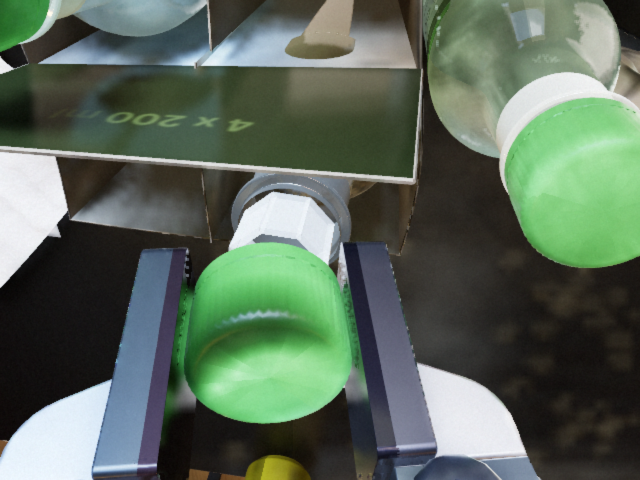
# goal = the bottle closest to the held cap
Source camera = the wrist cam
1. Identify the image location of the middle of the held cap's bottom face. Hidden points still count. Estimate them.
(268, 300)
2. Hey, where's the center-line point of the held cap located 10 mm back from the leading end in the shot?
(268, 342)
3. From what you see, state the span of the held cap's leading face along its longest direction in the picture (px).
147 px
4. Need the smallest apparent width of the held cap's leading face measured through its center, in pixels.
108 px
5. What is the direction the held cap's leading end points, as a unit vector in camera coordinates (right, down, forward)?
[-0.09, -0.58, 0.81]
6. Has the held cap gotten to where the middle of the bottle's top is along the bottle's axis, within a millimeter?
No
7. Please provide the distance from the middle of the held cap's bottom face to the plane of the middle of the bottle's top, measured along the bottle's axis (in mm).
10 mm
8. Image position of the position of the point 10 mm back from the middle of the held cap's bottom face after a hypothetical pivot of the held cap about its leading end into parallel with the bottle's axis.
(255, 342)
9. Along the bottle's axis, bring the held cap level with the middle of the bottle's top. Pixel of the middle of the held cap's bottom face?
(279, 264)
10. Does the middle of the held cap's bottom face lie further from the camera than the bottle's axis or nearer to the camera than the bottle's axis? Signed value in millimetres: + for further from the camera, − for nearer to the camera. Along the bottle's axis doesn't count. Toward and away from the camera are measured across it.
-2
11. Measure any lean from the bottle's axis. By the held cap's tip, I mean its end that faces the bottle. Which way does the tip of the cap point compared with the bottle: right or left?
Left
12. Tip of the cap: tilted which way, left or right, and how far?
12.2° to the left
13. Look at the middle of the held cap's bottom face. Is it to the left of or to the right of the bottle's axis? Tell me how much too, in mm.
0 mm
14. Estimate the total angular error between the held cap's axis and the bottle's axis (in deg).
12.6°
